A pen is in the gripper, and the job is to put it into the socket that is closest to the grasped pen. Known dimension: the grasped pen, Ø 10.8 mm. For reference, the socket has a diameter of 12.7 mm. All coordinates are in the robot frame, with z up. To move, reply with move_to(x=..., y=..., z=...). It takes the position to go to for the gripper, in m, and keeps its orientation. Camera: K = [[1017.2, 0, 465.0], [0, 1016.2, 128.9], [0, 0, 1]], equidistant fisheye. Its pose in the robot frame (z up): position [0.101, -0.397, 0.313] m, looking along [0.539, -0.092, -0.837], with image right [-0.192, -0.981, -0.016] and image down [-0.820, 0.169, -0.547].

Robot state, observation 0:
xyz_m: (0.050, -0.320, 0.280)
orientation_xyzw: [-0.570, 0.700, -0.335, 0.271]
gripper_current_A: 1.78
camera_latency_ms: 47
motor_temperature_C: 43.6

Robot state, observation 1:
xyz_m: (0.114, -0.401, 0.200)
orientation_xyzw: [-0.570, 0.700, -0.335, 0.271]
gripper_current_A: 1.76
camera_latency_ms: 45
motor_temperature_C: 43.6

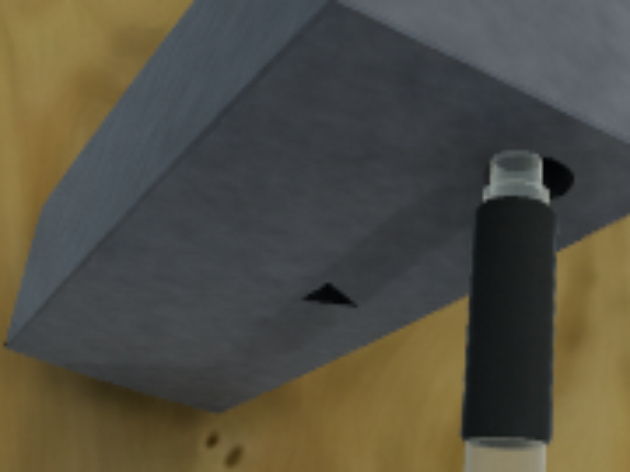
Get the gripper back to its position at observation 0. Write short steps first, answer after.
Now at (0.114, -0.401, 0.200)
Move by (-0.064, 0.081, 0.080)
x: 0.114 - 0.064 = 0.050
y: -0.401 + 0.081 = -0.320
z: 0.200 + 0.080 = 0.280
Answer: move_to(x=0.050, y=-0.320, z=0.280)

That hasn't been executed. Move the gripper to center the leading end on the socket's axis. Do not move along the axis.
move_to(x=0.114, y=-0.403, z=0.193)

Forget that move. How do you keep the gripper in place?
move_to(x=0.114, y=-0.401, z=0.200)
